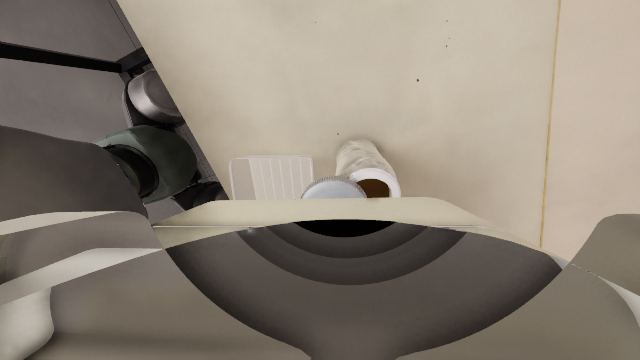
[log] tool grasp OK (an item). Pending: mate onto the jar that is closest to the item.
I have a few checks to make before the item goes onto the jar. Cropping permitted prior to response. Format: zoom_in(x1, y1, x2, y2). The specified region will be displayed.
zoom_in(260, 100, 450, 290)
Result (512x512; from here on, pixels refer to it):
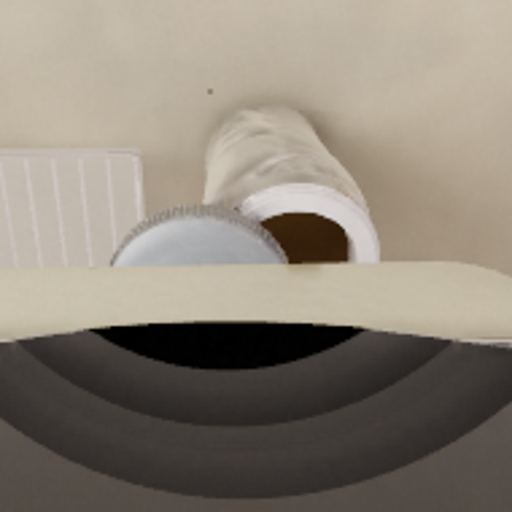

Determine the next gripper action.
Swing the item's tail end 5 deg away from the viewer, pivoting on its leading end. Move the item 2.62 cm to the right and 0.26 cm toward the viewer. Then slide it straight on.

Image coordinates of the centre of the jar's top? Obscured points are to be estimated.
(294, 269)

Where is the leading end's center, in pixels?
(198, 292)

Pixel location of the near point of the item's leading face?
(186, 203)

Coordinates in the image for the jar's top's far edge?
(298, 337)

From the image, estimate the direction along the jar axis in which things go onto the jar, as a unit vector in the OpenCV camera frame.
[0.10, -0.38, 0.92]

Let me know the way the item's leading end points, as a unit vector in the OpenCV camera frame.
[0.10, -0.29, 0.95]

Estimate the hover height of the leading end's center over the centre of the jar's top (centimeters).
0.35 cm

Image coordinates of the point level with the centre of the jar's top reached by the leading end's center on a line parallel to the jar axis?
(198, 285)
